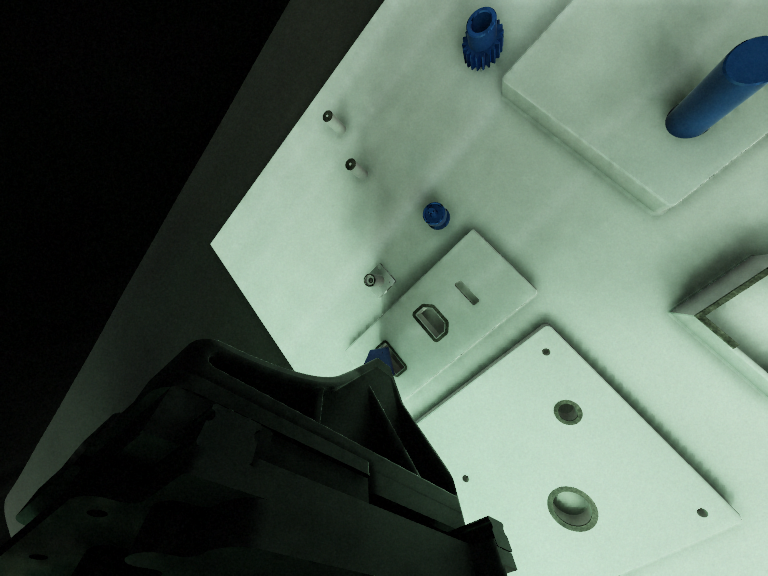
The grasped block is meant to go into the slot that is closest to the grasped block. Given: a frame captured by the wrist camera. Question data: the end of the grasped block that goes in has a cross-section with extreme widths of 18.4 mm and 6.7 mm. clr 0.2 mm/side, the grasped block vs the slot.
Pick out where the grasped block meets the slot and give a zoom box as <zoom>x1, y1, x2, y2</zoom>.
<zoom>350, 320, 450, 420</zoom>
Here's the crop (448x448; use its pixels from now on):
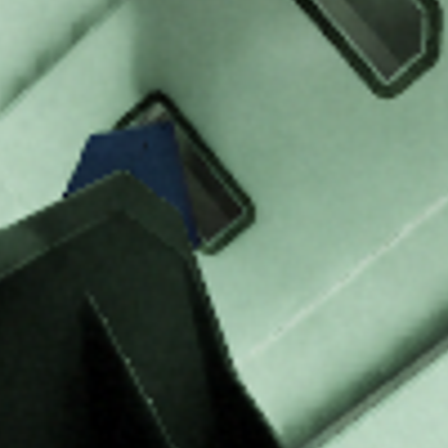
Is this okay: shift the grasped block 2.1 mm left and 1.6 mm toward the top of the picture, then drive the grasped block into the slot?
No. That move goes the wrong way. Swing the grasped block's back end 2° left and 2° toward the top of the picture, pivoting on its leading end. Roll it 30° counterclockwise, as seen from its back end. Move the grasped block 2.1 mm right and 1.6 mm toward the top of the picture. Then guide it straight in.
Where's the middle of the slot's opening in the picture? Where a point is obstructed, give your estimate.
(181, 172)
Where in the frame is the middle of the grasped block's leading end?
(165, 184)
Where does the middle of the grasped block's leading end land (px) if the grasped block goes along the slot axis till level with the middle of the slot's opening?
(168, 182)
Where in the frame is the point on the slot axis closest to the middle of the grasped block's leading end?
(178, 174)
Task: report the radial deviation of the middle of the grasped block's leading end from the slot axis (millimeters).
2.6 mm
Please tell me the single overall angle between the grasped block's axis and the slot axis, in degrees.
3°
